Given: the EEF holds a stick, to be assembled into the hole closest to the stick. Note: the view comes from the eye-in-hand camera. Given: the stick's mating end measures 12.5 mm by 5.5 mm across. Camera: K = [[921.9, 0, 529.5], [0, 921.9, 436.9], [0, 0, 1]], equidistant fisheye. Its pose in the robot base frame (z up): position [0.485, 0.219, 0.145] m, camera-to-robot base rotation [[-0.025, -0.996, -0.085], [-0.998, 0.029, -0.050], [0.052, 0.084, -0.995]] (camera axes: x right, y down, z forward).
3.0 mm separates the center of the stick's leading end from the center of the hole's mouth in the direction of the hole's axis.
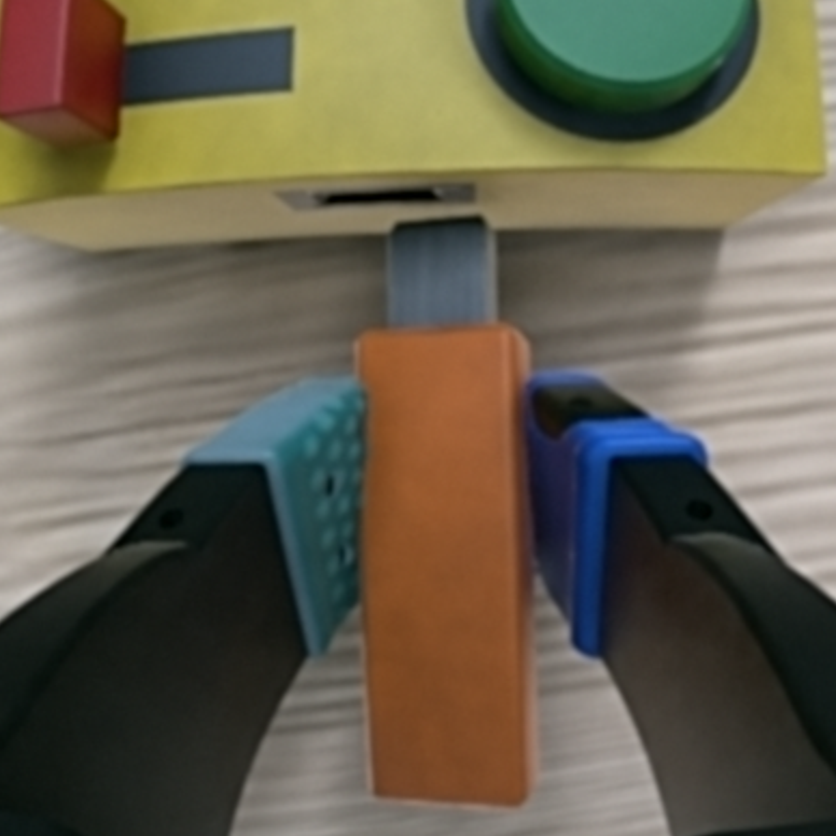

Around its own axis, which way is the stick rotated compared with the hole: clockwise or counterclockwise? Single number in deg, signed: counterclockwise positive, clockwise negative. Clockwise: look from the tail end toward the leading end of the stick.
13.7
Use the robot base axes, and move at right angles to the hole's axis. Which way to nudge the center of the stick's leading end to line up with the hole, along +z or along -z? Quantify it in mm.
+z, 2.0 mm
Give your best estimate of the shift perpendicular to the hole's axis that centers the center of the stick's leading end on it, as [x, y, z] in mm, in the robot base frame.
[0.0, 7.7, 2.0]
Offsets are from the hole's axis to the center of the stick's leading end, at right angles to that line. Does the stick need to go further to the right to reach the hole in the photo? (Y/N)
N
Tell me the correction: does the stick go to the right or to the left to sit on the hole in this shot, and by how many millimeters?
To the left, 7.8 millimeters
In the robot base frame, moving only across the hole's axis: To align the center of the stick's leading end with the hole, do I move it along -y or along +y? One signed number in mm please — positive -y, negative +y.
-7.7
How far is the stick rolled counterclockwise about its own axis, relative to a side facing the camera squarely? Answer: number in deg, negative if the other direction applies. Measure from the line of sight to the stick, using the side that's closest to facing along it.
16.1
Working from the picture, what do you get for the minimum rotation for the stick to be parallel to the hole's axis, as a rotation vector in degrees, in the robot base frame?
[0, -7, 1]
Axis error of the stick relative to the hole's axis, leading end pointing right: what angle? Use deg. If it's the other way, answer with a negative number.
1.1
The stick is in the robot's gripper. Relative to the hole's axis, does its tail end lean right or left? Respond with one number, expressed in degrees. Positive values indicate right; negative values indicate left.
-1.1
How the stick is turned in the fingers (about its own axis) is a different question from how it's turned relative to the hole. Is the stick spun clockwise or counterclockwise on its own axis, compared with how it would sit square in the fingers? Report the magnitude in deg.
counterclockwise, 12.0 degrees
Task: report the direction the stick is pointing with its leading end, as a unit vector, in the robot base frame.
[0.99, -0.01, -0.13]
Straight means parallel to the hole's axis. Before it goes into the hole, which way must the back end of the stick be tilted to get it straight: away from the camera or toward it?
The back end must be tilted 7.2° away from the camera.
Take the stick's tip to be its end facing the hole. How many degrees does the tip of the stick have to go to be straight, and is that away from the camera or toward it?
7.2°, toward the camera
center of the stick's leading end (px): (442, 221)
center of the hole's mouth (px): (378, 197)
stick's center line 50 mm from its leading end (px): (448, 626)
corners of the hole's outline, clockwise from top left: (314, 194), (436, 189), (439, 200), (325, 205)
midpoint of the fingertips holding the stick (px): (453, 413)
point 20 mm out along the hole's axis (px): (381, 358)
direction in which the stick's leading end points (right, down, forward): [-0.02, -1.00, 0.04]
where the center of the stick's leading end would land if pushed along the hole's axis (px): (441, 197)
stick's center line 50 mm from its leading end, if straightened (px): (454, 615)
